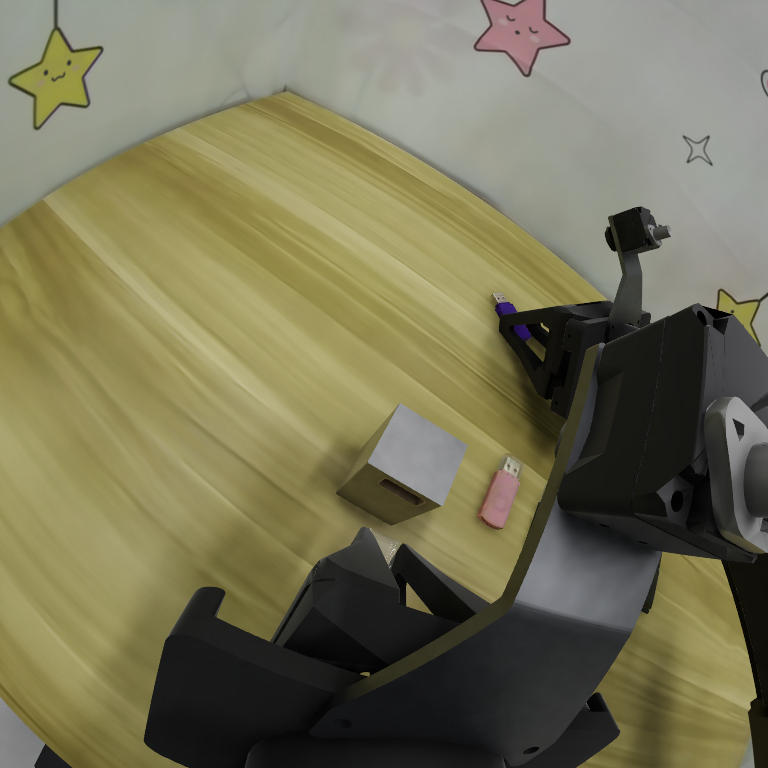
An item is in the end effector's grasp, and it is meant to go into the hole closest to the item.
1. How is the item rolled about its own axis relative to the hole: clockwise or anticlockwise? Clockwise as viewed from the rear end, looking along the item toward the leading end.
Clockwise
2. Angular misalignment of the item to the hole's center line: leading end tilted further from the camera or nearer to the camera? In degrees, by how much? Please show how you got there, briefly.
If it were straight, the item would be seen about 77° from end-on
It's seen about 75° from end-on
Its rear end leans 77 - 75 = 2° nearer to the camera, so its leading end points further from the camera
Answer: Further, 2°
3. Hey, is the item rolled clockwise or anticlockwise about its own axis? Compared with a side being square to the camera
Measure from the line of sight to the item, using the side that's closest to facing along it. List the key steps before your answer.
Across its leading end, its midline runs from (364, 527) to (398, 542)
Square to the camera, that would run from (363, 529) to (400, 541)
So it's rolled about 23° clockwise
Answer: Clockwise
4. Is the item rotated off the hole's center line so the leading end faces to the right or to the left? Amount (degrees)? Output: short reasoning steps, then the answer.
Leading end at (381, 535)
10 mm back along its center line: (374, 556)
If it were straight, that would be at (371, 555)
The difference has a component of 3.1 px to the right
At about 2.39 px/mm, that's 3.1 / 2.39 = 1.3 mm
Its rear end leans asin(1.3 / 10) = 7° that way, so its leading end points to the left
Answer: Left, 7°
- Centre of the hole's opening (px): (401, 492)
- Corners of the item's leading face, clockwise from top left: (361, 528), (368, 526), (402, 542), (393, 543)
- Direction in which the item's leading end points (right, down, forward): [0.31, -0.75, 0.58]
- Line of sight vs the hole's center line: 70°
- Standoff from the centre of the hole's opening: 21.0 mm
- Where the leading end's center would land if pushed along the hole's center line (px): (402, 494)
